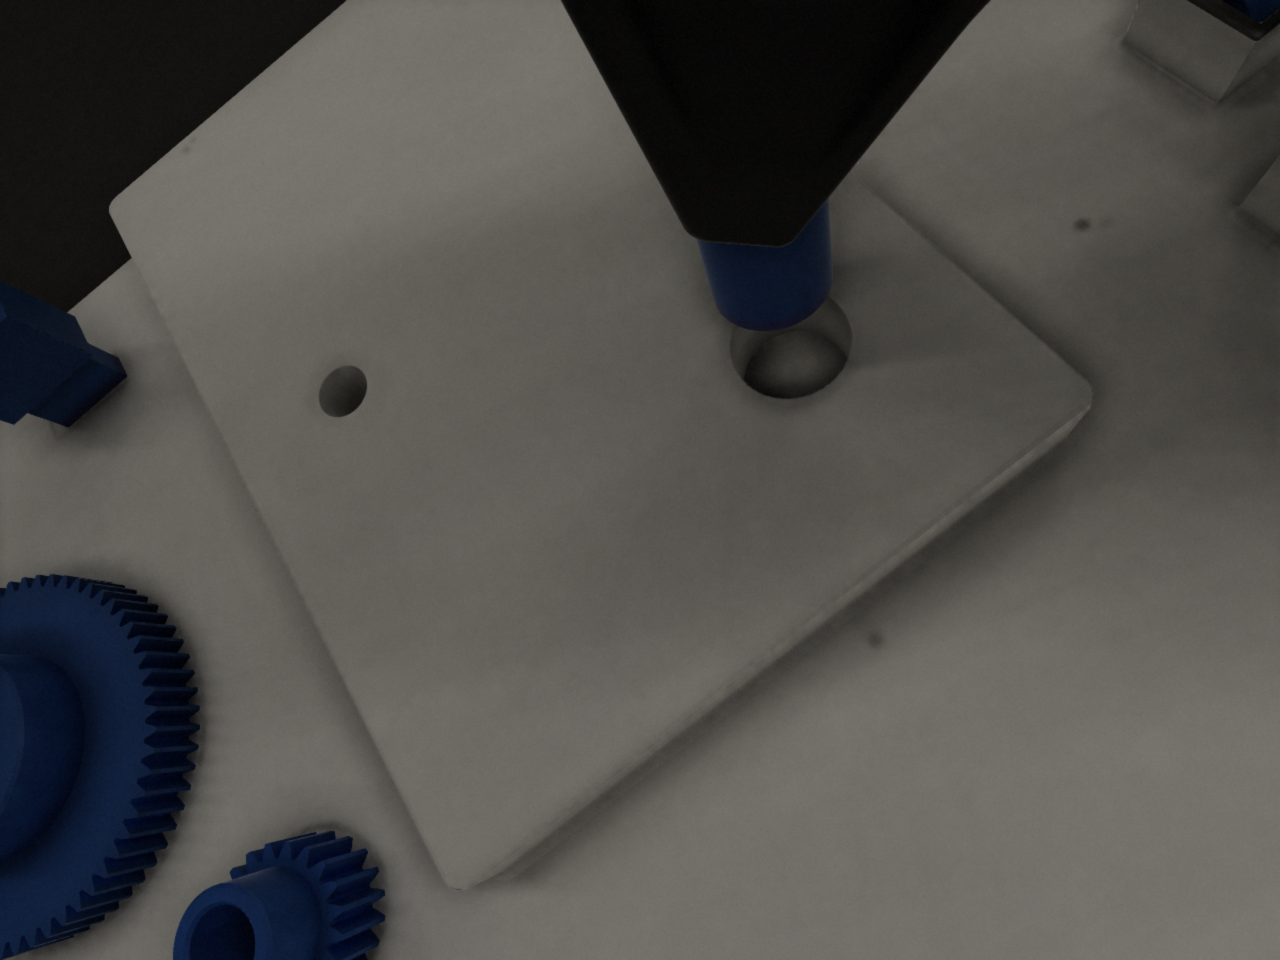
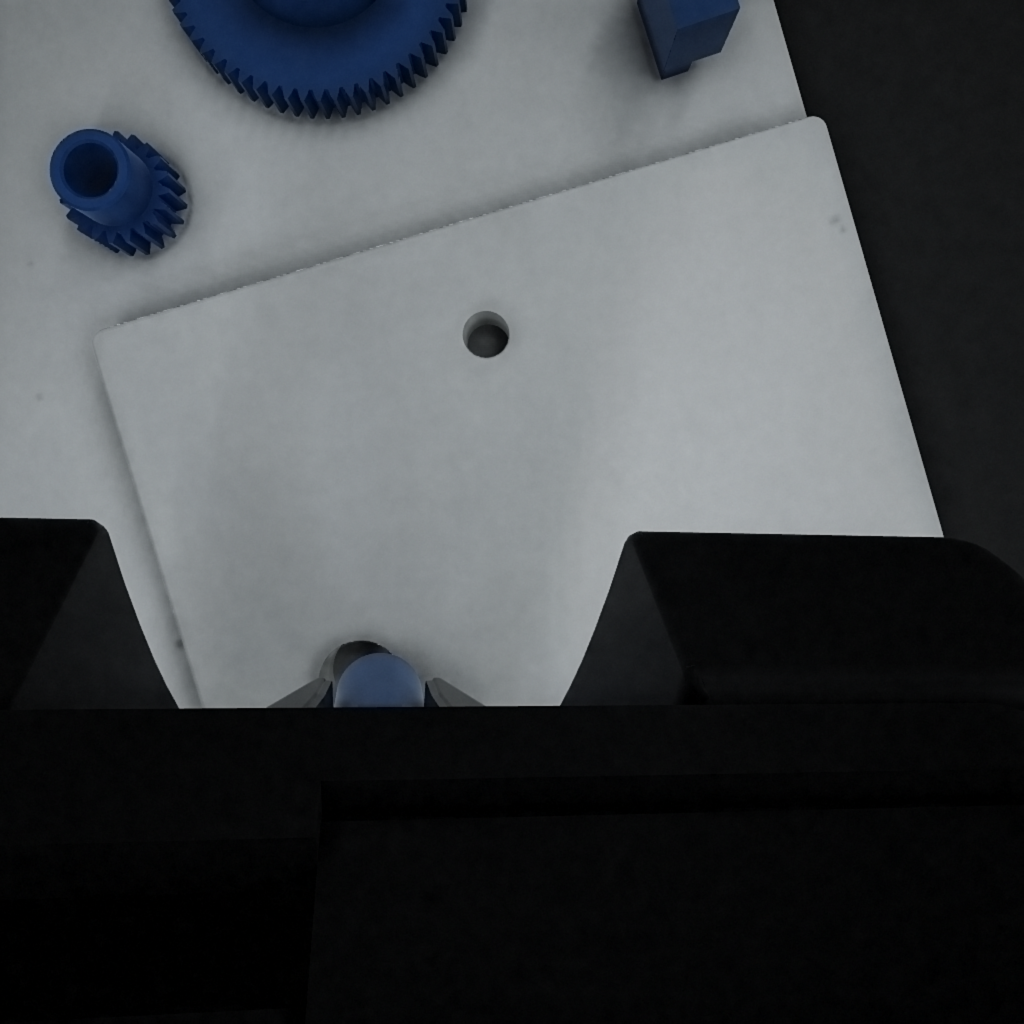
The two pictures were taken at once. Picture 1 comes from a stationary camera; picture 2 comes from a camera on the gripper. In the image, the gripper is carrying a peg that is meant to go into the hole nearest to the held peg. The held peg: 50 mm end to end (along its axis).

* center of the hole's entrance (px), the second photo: (360, 683)
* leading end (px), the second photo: (379, 693)
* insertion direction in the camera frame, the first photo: [0.26, 0.26, 0.93]
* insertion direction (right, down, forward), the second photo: [0.01, -0.02, 1.00]
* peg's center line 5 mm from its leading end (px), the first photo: (767, 258)
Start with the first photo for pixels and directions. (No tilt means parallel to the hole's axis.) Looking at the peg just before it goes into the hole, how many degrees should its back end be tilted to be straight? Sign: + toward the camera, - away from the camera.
+9°
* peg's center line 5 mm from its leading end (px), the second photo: (379, 701)
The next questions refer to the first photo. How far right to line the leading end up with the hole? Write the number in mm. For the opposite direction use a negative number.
0.9
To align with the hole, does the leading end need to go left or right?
right
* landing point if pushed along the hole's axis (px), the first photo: (777, 312)
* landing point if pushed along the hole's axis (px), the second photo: (386, 684)
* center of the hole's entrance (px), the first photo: (789, 342)
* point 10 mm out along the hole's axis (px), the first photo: (783, 308)
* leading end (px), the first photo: (771, 283)
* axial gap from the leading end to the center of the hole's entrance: 8.4 mm
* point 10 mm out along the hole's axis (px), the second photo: (351, 694)
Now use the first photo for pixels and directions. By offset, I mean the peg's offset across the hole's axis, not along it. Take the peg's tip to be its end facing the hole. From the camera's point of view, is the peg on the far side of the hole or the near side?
The far side
